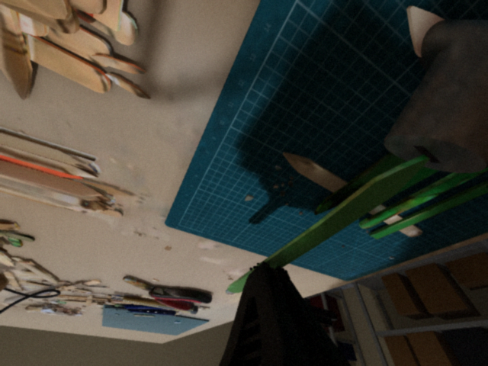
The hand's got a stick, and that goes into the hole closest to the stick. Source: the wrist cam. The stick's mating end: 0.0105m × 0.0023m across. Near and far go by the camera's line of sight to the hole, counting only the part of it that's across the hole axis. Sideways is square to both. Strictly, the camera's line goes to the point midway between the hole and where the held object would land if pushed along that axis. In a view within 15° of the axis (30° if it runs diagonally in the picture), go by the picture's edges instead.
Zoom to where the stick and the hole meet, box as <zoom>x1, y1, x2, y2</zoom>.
<zoom>288, 100, 488, 300</zoom>
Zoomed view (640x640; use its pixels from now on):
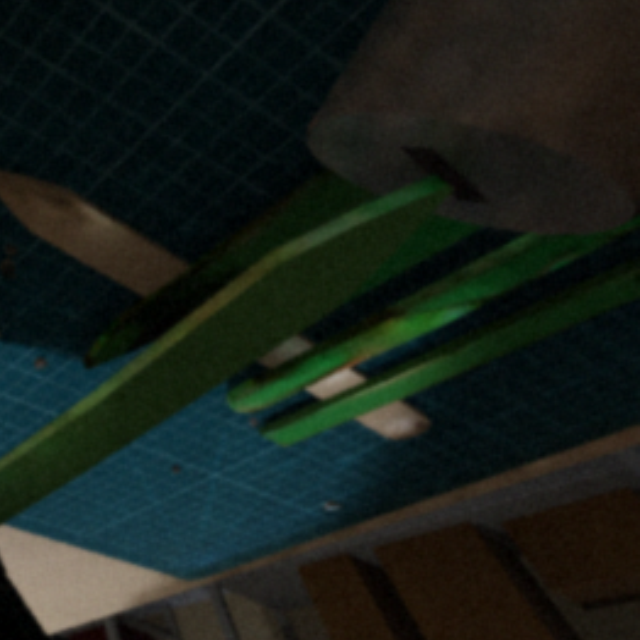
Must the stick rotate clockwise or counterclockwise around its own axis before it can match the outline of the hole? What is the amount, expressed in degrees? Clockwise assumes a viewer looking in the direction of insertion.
Clockwise, 3°
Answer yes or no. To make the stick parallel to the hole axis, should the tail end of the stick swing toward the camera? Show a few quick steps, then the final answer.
If it were straight, the stick would be seen about 70° from end-on
It's seen about 85° from end-on
Its tail end leans 85 - 70 = 15° away from the camera, so its leading end points toward the camera
So: Yes
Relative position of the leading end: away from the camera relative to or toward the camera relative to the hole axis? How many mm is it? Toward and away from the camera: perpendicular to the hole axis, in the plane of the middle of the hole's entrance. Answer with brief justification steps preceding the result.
Leading end at (444, 181), hole at (444, 175)
Gap along the axis ≈ 0.8 mm
Pushed straight in, it lands at (449, 173)
Its miss has a component of 2.7 px toward the camera
Scale that way ≈ 4.22 px/mm
Offset = 2.7 / 4.22 = 0.6 mm
So: Toward, 0.6 mm
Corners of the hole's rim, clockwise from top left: (396, 145), (433, 147), (492, 204), (455, 199)
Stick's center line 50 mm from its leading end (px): (65, 442)
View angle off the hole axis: 69°
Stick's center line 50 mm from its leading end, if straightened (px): (162, 601)
